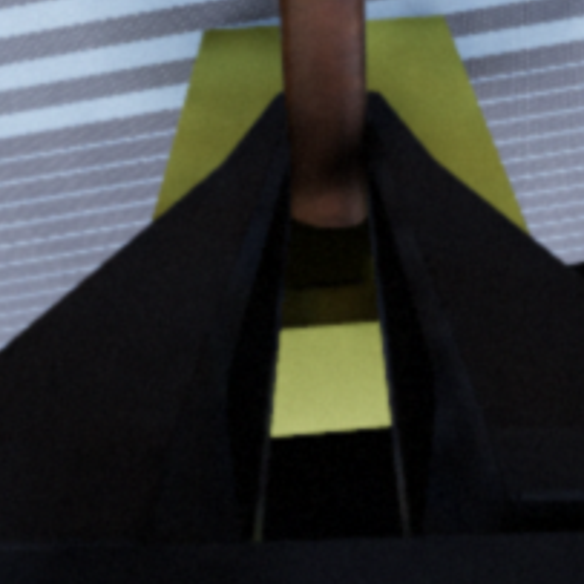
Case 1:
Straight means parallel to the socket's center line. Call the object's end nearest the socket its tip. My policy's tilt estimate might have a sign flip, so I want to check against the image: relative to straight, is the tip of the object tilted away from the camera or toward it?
The tip is tilted toward the camera.
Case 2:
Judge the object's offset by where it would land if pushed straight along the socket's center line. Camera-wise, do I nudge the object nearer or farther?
nearer
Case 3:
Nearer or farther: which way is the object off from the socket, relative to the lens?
Farther
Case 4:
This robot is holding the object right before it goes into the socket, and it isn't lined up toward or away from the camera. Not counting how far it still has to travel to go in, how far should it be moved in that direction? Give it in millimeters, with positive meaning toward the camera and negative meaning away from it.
+6.3 mm
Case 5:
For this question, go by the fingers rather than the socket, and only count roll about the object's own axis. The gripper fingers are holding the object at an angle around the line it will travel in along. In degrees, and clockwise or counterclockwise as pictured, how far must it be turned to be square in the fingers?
7 degrees, counterclockwise
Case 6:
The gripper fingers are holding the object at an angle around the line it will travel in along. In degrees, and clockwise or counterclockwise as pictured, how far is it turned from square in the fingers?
7 degrees, clockwise
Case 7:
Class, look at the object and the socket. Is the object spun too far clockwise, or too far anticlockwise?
clockwise
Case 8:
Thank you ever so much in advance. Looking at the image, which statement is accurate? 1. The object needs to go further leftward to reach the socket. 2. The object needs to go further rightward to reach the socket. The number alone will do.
1
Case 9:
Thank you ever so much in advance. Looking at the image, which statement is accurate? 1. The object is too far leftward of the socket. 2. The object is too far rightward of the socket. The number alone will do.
2
